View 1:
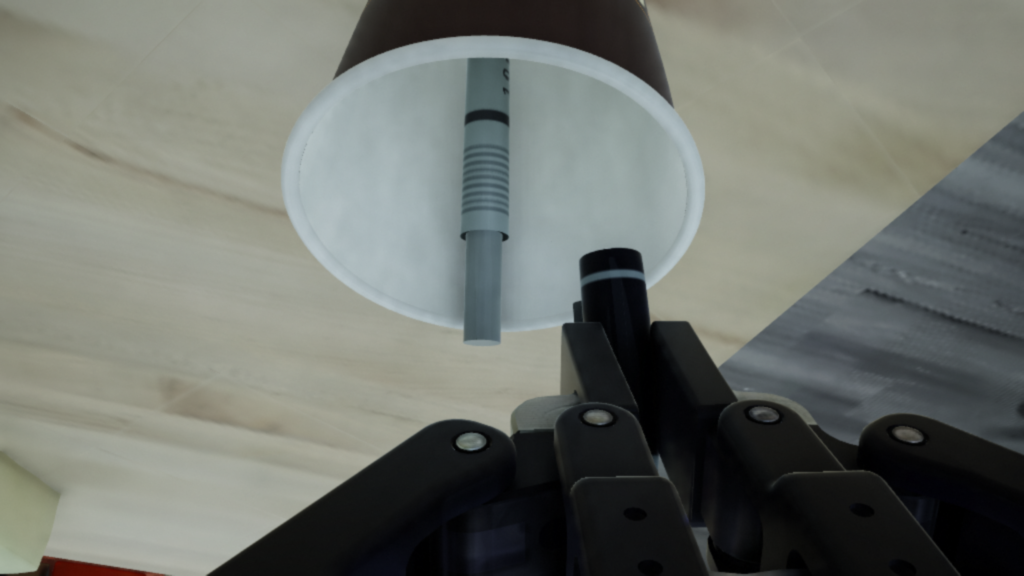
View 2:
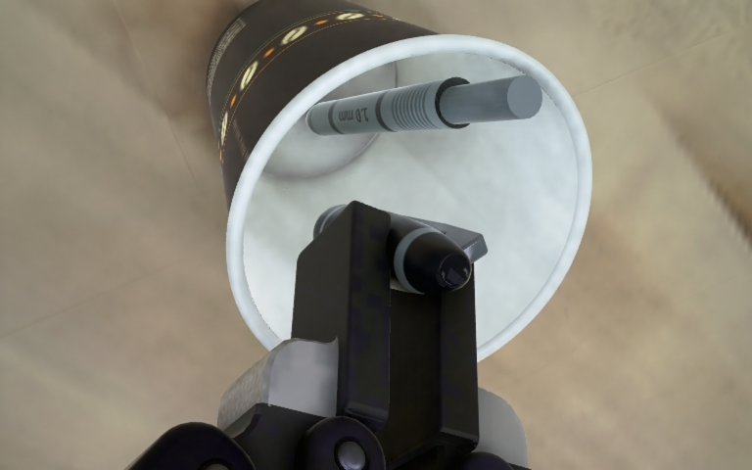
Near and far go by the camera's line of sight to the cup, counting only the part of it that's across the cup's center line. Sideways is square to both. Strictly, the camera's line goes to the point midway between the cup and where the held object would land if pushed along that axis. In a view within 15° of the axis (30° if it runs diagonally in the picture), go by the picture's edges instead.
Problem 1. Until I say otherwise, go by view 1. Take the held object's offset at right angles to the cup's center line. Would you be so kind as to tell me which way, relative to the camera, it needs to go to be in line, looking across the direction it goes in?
Away from the camera
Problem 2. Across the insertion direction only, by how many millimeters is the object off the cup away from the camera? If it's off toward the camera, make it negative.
-0.9 mm
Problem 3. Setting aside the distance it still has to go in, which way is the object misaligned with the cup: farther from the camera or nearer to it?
Nearer
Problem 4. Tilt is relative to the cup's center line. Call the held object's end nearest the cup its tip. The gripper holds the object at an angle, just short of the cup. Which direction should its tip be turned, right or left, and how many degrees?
Right, 5 degrees
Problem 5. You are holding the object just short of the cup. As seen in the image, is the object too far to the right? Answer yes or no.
Yes
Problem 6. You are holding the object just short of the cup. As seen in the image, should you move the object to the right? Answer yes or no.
No
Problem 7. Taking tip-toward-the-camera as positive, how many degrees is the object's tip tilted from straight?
20 degrees
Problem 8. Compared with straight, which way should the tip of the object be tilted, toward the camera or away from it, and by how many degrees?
Away from the camera, 20°
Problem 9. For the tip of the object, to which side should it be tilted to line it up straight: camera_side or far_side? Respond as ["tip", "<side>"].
["tip", "far_side"]
